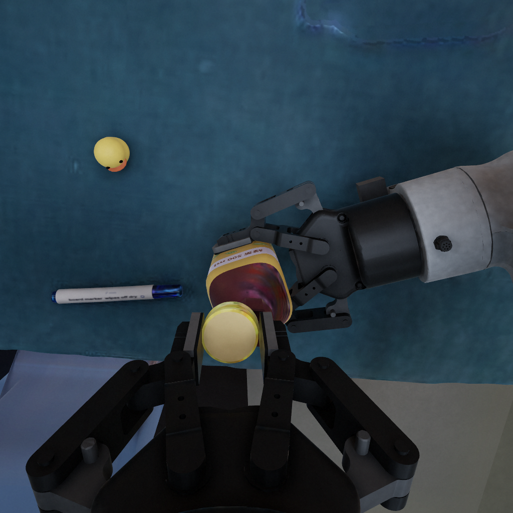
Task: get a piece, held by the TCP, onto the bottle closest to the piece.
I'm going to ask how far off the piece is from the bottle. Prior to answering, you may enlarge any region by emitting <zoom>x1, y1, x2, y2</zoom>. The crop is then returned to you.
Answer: <zoom>160, 260, 290, 390</zoom>
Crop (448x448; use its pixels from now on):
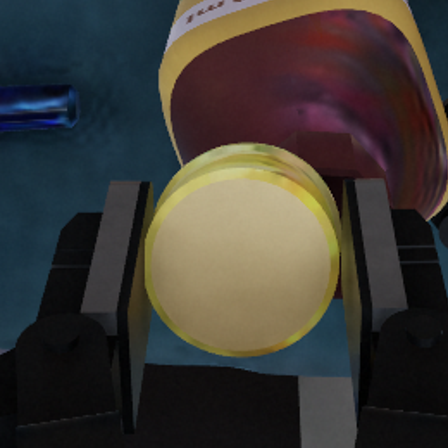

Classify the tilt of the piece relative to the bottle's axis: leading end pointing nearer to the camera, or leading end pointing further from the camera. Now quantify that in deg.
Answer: 12 degrees further

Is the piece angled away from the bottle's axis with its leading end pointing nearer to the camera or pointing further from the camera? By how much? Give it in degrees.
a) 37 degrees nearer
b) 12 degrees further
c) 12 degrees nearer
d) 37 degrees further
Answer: b

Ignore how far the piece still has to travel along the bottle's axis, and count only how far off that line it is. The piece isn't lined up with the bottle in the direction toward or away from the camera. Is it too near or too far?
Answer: Too near

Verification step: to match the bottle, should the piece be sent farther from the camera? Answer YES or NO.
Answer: YES

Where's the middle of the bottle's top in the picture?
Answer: (322, 234)

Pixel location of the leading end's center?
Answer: (246, 234)

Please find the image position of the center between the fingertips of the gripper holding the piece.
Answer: (247, 247)

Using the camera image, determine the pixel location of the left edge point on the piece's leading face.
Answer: (152, 238)

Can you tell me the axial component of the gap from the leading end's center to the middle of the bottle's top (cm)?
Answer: 0.92

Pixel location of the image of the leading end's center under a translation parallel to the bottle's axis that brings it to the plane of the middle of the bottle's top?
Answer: (247, 213)
